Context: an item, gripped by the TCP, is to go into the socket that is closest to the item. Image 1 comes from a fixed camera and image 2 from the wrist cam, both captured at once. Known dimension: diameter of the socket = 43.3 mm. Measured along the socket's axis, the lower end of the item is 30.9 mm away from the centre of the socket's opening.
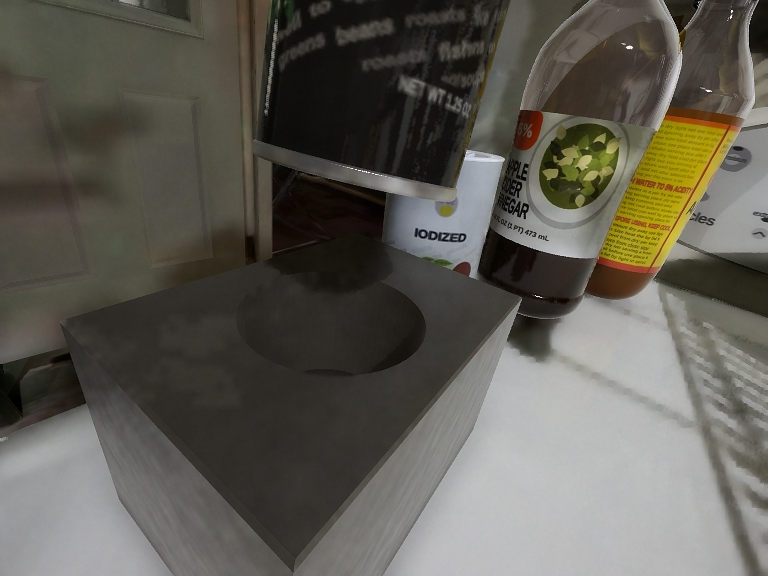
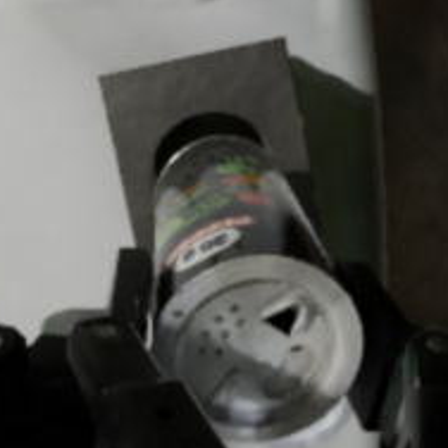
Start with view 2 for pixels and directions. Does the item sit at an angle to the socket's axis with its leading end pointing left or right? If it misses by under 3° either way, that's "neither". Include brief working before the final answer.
Leading end at [221, 200]
50 mm back along its center line: [237, 267]
If it were straight, that would be at [231, 237]
The difference has a component of 7.6 px right
At about 4.25 px/mm, that's 7.6 / 4.25 = 1.8 mm
Its tail end leans asin(1.8 / 50) = 2° that way, so its leading end points left
Answer: neither

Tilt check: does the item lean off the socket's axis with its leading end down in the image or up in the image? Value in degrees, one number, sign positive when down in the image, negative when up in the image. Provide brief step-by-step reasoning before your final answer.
Leading end at [221, 200]
50 mm back along its center line: [237, 267]
If it were straight, that would be at [231, 237]
The difference has a component of 30.8 px down in the image
At about 4.16 px/mm, that's 30.8 / 4.16 = 7.4 mm
Its tail end leans asin(7.4 / 50) = 9° that way, so its leading end points up in the image
Answer: -9

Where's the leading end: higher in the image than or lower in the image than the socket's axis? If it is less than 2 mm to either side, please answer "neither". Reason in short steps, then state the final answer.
Leading end at [221, 200], socket at [214, 176]
Gap along the axis ≈ 30.9 mm
Pushed straight in, it lands at [217, 185]
Its miss has a component of 9.3 px down in the image
Scale that way ≈ 2.93 px/mm
Offset = 9.3 / 2.93 = 3.2 mm
Answer: lower
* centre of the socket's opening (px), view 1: [335, 312]
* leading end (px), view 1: [357, 176]
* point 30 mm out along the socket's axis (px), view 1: [347, 182]
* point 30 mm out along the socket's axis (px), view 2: [218, 189]
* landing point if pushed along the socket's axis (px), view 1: [343, 306]
